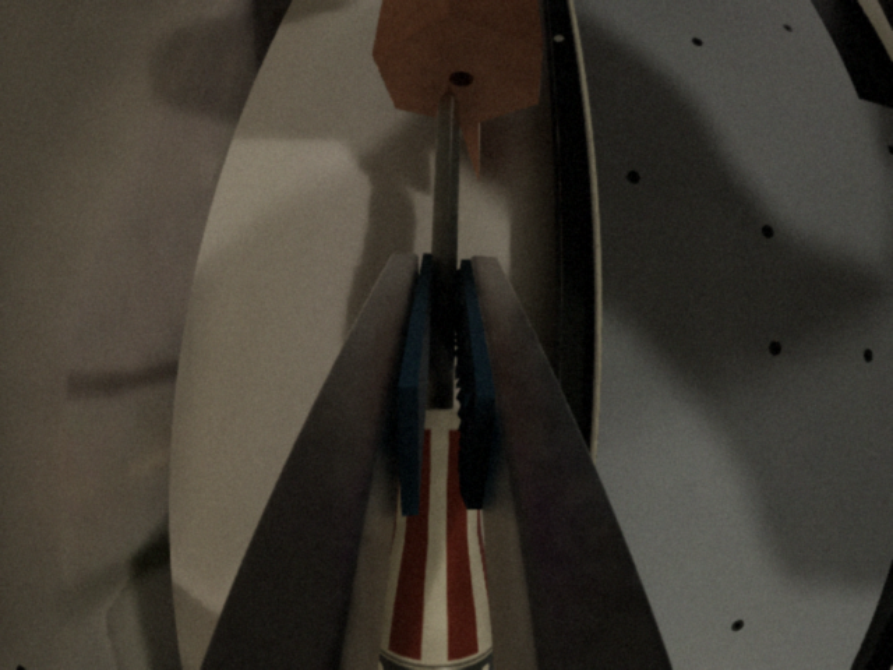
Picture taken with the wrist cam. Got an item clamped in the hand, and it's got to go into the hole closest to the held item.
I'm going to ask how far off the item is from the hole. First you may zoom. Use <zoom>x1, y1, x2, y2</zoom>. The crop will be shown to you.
<zoom>370, 20, 530, 180</zoom>
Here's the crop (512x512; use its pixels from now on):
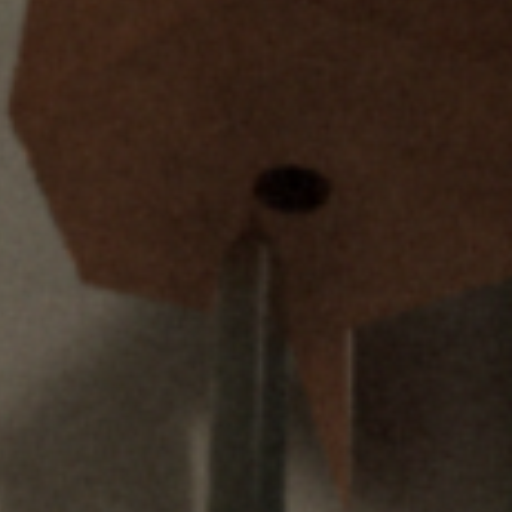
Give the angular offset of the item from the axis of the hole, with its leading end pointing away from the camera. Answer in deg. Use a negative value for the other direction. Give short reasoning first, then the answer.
If it were straight, the item would be seen about 51° from end-on
It's seen about 50° from end-on
Its back end leans 51 - 50 = 1° towards the camera, so its leading end points away from the camera
Answer: 1
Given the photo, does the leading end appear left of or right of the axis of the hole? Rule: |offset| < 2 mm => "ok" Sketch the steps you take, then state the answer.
Leading end at (255, 203), hole at (291, 190)
Gap along the axis ≈ 3.2 mm
Pushed straight in, it lands at (256, 173)
Its miss has a component of 34.9 px left
Scale that way ≈ 12.36 px/mm
Offset = 34.9 / 12.36 = 2.8 mm
Answer: left
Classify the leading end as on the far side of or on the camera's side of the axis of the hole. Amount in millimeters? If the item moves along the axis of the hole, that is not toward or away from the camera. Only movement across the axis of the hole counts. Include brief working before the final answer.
Leading end at (255, 203), hole at (291, 190)
Gap along the axis ≈ 3.2 mm
Pushed straight in, it lands at (256, 173)
Its miss has a component of 14.8 px towards the camera
Scale that way ≈ 7.51 px/mm
Offset = 14.8 / 7.51 = 2.0 mm
Answer: 2.0 mm to the camera's side
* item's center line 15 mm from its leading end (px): (249, 352)
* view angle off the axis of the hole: 50 deg
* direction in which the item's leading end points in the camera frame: [0.03, -0.99, 0.10]
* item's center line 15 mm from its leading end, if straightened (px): (247, 353)
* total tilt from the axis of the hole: 1 deg
